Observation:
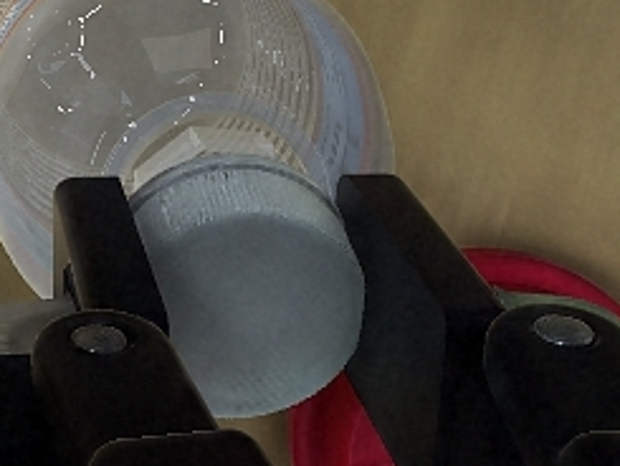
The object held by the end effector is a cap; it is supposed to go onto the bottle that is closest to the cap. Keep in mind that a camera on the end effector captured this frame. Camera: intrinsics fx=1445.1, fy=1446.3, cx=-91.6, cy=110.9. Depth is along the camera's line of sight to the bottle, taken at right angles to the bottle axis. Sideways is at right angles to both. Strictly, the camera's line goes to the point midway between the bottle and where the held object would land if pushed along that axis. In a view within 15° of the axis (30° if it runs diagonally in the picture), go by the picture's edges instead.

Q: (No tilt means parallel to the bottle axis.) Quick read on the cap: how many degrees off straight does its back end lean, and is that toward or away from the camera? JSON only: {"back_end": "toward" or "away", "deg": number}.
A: {"back_end": "away", "deg": 15}

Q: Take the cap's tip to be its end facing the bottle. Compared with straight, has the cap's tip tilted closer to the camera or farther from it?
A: Closer to the camera.

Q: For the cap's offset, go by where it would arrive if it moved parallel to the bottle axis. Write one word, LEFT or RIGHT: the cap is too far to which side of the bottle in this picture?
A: LEFT

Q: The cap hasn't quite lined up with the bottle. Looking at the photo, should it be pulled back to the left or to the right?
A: It should be pulled back to the right.
